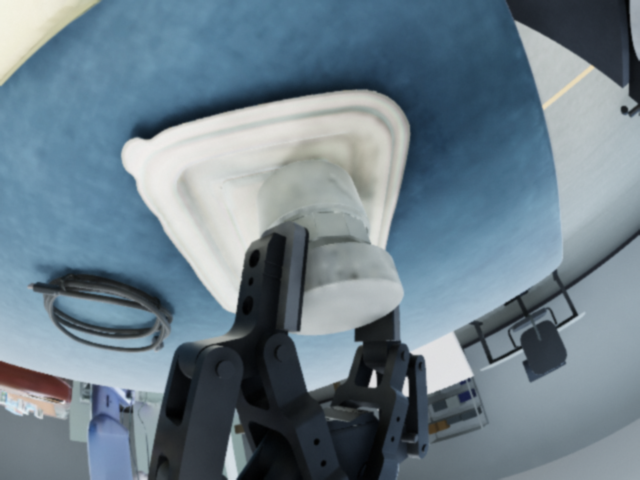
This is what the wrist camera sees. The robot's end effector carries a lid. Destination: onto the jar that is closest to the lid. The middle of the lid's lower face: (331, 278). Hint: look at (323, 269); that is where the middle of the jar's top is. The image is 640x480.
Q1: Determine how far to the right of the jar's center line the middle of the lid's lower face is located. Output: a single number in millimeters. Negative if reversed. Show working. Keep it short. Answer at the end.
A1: Leading end at (331, 278), jar at (323, 269)
Gap along the axis ≈ 5.2 mm
Pushed straight on, it lands at (329, 268)
Its miss has a component of 5.8 px right
Scale that way ≈ 2.31 px/mm
Offset = 5.8 / 2.31 = 2.5 mm
So: 2.5
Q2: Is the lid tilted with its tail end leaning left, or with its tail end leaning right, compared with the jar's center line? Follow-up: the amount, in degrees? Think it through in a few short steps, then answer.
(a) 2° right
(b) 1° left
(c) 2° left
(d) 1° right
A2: Leading end at (331, 278)
10 mm back along its center line: (336, 299)
If it were straight, that would be at (337, 299)
The difference has a component of 0.8 px left
At about 2.45 px/mm, that's 0.8 / 2.45 = 0.3 mm
Its tail end leans asin(0.3 / 10) = 2° that way, so its leading end points right
So: c
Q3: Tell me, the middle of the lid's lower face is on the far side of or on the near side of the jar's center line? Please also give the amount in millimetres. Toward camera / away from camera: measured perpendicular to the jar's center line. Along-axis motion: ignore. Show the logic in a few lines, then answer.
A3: Leading end at (331, 278), jar at (323, 269)
Gap along the axis ≈ 5.2 mm
Pushed straight on, it lands at (329, 268)
Its miss has a component of 0.5 px to the far side
Scale that way ≈ 1.14 px/mm
Offset = 0.5 / 1.14 = 0.4 mm
So: Far side, 0.4 mm
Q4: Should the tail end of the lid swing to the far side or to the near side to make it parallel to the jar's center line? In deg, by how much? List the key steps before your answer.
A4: If it were straight, the lid would be seen about 62° from end-on
It's seen about 63° from end-on
Its tail end leans 63 - 62 = 1° to the far side, so its leading end points to the near side
So: Near side, 1°
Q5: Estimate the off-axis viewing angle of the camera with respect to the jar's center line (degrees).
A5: 60°
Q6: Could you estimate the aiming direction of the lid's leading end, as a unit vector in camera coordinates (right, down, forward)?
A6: [-0.18, -0.80, 0.57]
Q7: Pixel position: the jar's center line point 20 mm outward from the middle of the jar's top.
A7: (334, 311)
